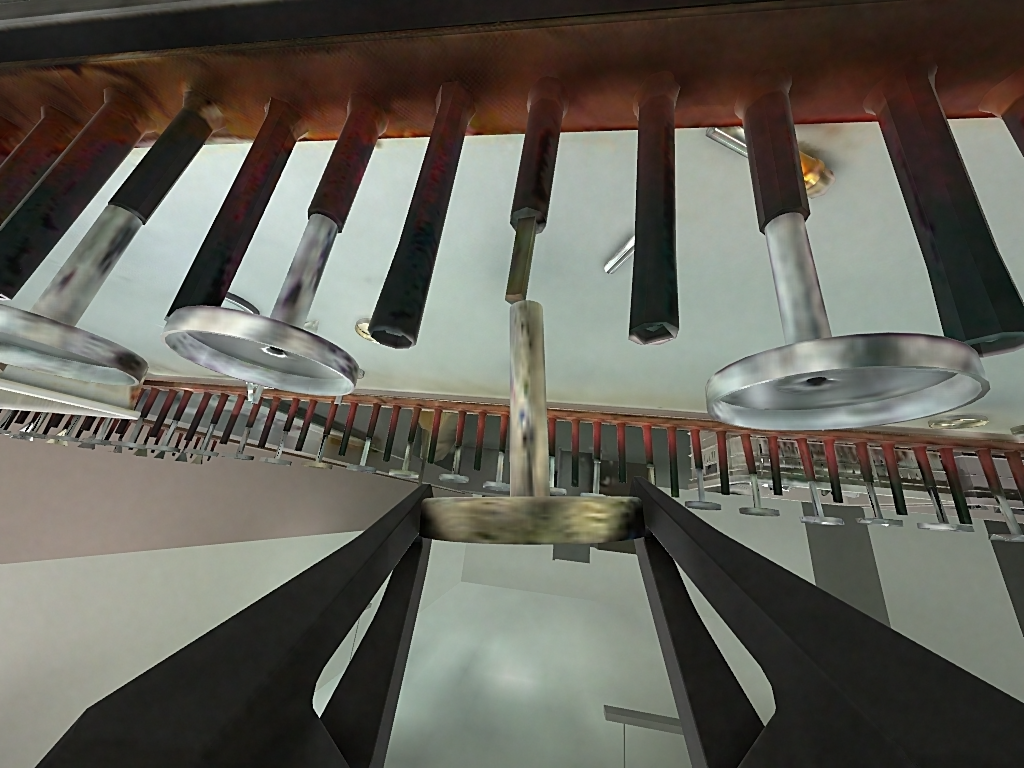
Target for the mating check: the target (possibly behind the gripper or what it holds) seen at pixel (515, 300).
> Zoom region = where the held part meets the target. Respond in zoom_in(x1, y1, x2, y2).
zoom_in(460, 260, 610, 410)
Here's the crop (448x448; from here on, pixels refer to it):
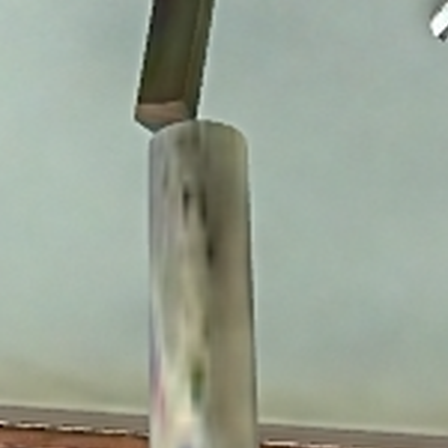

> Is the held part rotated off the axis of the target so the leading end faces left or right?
left

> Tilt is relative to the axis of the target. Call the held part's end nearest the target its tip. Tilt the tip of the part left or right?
Right

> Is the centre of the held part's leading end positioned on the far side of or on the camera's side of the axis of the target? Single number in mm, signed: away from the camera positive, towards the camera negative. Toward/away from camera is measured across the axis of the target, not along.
-5.3

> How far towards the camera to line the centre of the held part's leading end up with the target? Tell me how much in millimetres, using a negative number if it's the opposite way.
-5.3
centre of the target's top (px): (165, 122)
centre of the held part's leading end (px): (197, 147)
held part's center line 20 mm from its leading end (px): (200, 295)
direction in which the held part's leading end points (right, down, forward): [0.00, -0.95, 0.33]
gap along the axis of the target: 6.7 mm
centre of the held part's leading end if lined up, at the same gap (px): (159, 166)
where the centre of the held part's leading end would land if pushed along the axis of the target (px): (202, 102)
